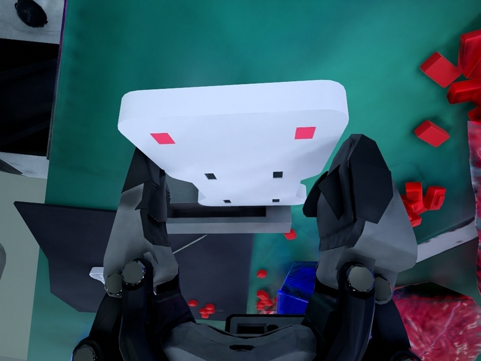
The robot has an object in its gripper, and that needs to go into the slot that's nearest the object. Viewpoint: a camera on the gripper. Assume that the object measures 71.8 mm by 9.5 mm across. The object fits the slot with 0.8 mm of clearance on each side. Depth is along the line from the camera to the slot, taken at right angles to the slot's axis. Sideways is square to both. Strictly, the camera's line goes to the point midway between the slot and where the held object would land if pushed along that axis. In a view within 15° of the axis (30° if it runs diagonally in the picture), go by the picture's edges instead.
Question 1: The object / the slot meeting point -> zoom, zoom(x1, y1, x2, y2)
zoom(130, 0, 400, 270)
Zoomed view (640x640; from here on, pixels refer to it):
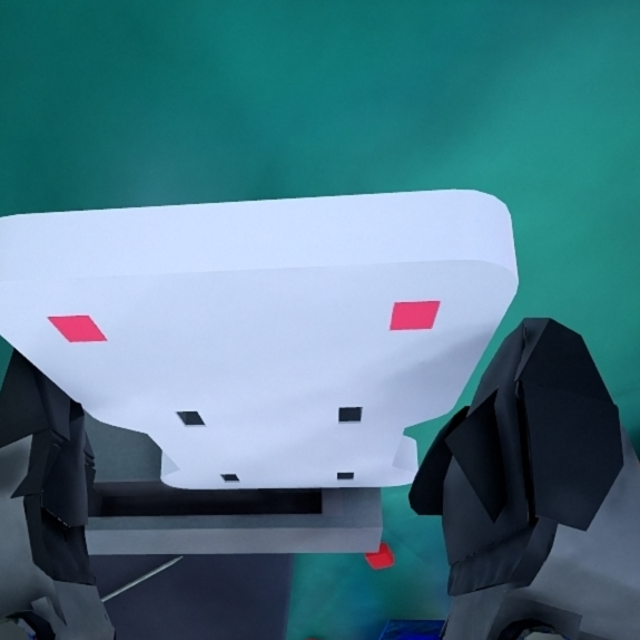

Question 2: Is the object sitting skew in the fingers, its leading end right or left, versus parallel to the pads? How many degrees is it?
0°
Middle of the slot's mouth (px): [200, 497]
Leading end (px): [290, 472]
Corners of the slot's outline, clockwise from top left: [86, 482], [321, 477], [322, 513], [81, 517]
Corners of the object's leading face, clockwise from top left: [185, 458], [398, 454], [400, 486], [184, 489]
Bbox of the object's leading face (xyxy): [184, 454, 400, 489]
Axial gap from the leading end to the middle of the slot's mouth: 2.4 mm
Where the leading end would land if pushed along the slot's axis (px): [290, 474]
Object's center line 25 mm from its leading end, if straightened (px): [282, 441]
